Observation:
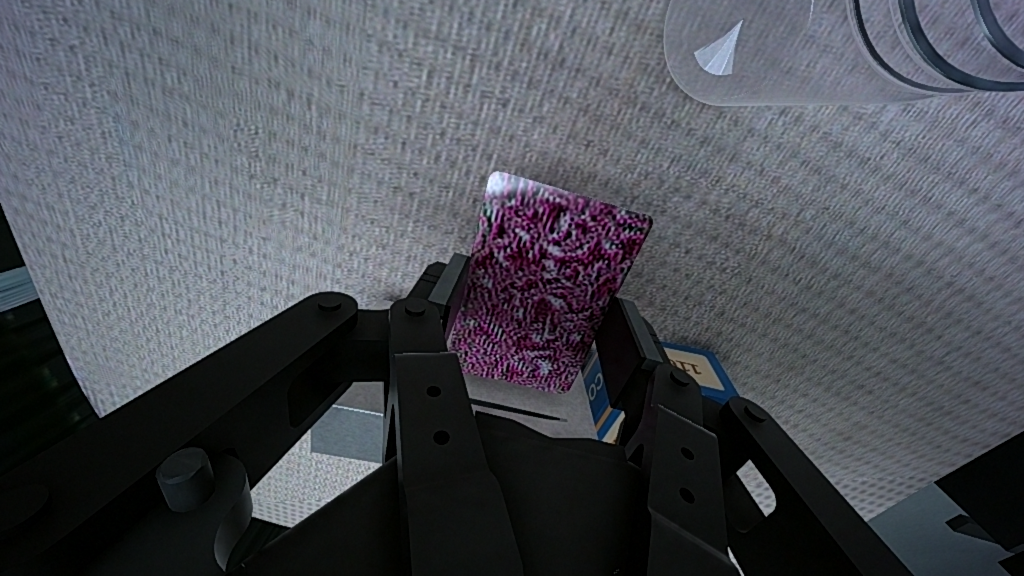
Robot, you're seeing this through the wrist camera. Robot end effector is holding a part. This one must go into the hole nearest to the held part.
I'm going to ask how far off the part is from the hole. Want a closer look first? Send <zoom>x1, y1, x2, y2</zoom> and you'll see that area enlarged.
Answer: <zoom>300, 120, 670, 490</zoom>
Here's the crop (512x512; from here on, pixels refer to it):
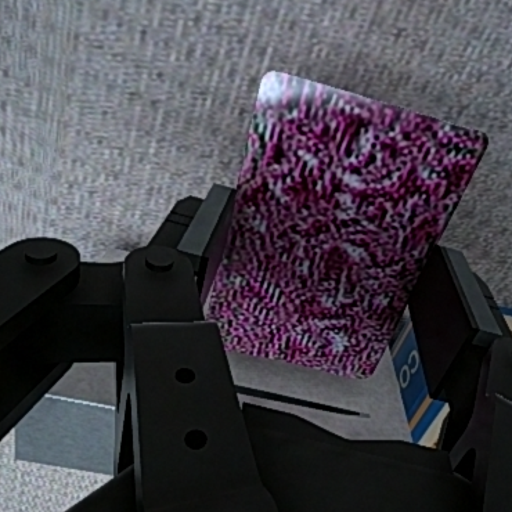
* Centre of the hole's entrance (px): [272, 396]
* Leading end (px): [286, 363]
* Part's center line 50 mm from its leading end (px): [333, 233]
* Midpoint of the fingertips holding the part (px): [328, 250]
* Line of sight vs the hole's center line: 43°
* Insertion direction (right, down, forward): [-0.28, 0.84, 0.47]
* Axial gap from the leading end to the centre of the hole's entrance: 8 mm
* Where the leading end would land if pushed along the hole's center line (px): [280, 379]
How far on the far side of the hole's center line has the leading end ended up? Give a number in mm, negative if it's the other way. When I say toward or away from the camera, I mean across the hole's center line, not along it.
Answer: 8
